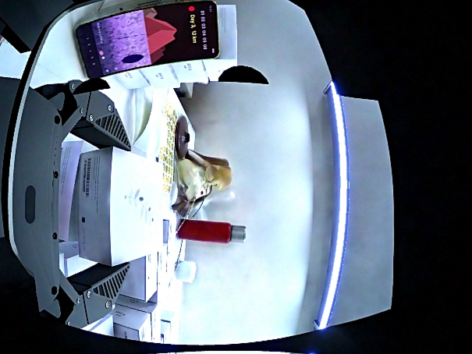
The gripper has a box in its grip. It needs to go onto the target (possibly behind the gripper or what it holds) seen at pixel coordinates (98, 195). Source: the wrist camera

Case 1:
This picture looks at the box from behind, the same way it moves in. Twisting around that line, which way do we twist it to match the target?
Clockwise.
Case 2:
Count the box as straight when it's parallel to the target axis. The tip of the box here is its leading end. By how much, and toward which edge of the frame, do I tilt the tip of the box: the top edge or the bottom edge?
4° toward the top edge
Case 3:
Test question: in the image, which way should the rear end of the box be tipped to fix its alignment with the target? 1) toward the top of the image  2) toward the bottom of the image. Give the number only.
2
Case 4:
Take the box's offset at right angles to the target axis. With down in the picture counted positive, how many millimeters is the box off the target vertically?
10.0 mm
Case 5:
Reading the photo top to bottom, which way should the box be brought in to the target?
Toward the top
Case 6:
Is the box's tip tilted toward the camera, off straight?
No.
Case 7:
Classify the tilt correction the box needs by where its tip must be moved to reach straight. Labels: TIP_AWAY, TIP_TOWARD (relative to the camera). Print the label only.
TIP_TOWARD
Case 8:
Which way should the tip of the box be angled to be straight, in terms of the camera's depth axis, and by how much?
Toward the camera, 12°
